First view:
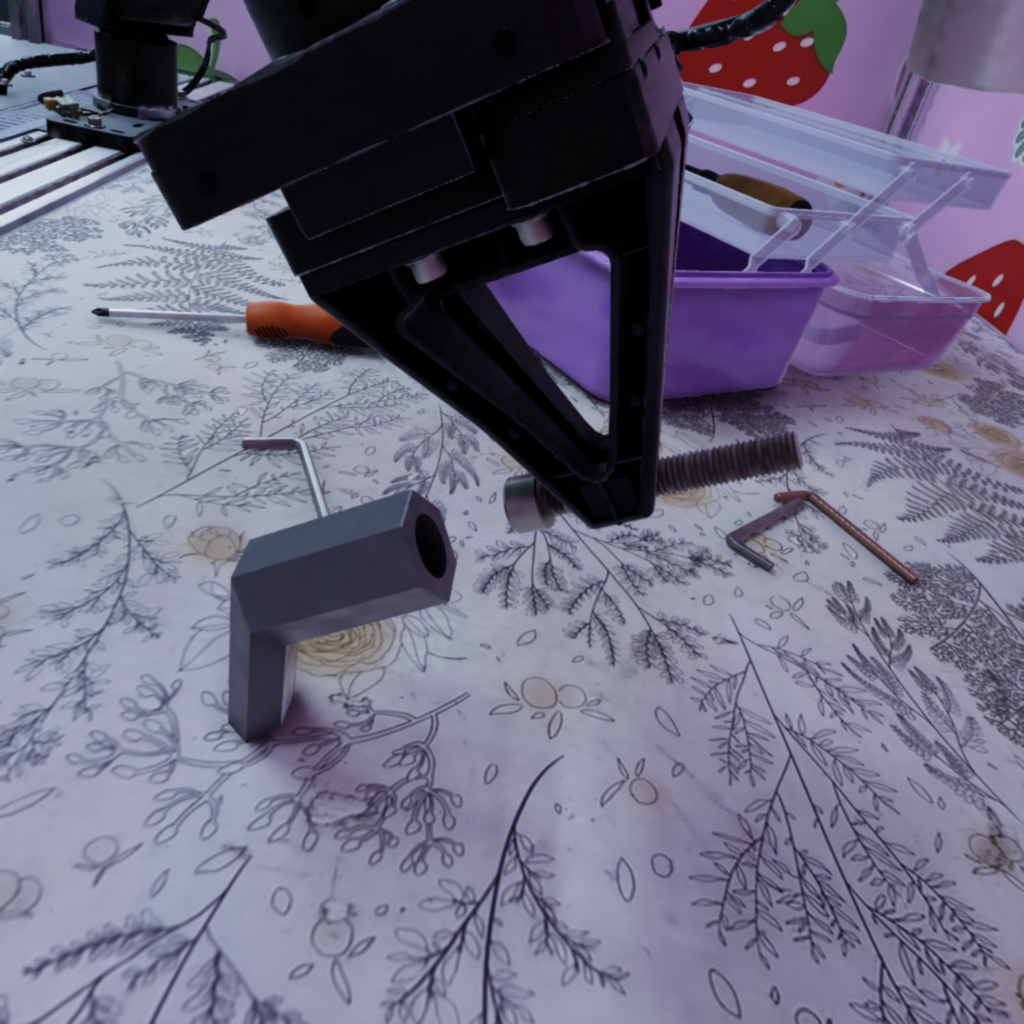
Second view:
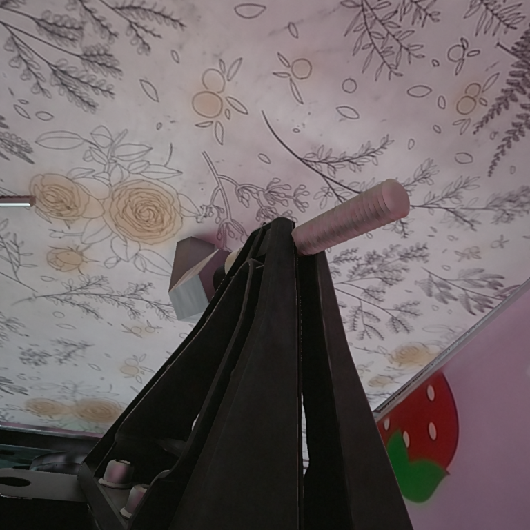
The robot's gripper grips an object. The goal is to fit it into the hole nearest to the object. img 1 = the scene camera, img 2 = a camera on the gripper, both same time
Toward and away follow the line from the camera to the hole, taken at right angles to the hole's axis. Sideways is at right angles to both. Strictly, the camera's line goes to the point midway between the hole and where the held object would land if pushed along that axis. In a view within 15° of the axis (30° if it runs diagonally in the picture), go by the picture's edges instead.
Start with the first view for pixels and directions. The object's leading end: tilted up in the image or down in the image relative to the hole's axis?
Up
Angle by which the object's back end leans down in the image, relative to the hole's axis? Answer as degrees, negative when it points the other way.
5.0
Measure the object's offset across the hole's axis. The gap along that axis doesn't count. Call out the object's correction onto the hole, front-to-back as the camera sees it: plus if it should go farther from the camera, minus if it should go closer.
-4 mm
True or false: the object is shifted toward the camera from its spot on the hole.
False
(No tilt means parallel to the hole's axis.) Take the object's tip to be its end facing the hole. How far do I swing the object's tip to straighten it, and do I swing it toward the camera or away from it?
2.7°, toward the camera
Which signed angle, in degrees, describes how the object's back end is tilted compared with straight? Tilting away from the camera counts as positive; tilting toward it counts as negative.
-2.7°
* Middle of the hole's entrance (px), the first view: [431, 545]
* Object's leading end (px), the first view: [513, 506]
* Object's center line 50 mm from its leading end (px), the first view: [736, 462]
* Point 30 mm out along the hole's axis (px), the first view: [552, 510]
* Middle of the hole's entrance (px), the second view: [231, 281]
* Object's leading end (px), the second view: [241, 270]
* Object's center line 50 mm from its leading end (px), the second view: [351, 218]
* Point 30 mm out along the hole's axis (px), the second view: [268, 265]
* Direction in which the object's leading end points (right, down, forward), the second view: [-0.54, 0.24, 0.81]
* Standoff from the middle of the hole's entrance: 20 mm
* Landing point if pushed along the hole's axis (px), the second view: [219, 281]
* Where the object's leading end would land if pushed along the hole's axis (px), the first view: [433, 529]
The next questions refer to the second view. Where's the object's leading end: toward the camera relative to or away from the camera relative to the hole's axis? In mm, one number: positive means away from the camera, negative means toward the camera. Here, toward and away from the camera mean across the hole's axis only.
-4
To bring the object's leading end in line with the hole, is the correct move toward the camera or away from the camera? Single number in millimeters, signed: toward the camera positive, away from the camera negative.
-4
